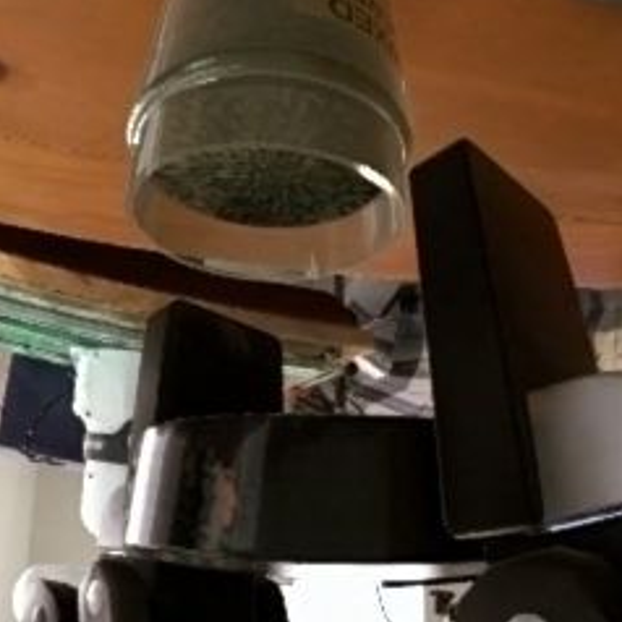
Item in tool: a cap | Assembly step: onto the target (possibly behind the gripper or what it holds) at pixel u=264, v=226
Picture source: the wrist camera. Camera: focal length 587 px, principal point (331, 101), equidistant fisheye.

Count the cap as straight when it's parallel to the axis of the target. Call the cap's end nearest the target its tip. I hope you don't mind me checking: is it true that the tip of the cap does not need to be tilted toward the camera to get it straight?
No
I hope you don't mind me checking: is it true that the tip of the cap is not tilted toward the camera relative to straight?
Yes
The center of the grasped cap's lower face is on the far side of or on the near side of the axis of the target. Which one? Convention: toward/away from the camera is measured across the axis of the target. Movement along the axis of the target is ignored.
Near side
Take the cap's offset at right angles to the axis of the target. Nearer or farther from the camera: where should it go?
farther
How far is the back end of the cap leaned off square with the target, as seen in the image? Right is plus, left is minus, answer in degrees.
-3°
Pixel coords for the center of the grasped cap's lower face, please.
(339, 470)
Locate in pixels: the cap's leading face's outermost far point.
(328, 500)
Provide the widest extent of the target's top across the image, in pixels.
283 px
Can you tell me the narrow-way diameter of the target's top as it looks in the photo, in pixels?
138 px
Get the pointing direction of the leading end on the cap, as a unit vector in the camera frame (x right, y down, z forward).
[0.03, -0.67, 0.75]
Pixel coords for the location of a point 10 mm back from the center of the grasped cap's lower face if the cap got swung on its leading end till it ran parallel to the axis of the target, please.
(340, 554)
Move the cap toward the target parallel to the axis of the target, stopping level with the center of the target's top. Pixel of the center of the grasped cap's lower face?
(335, 212)
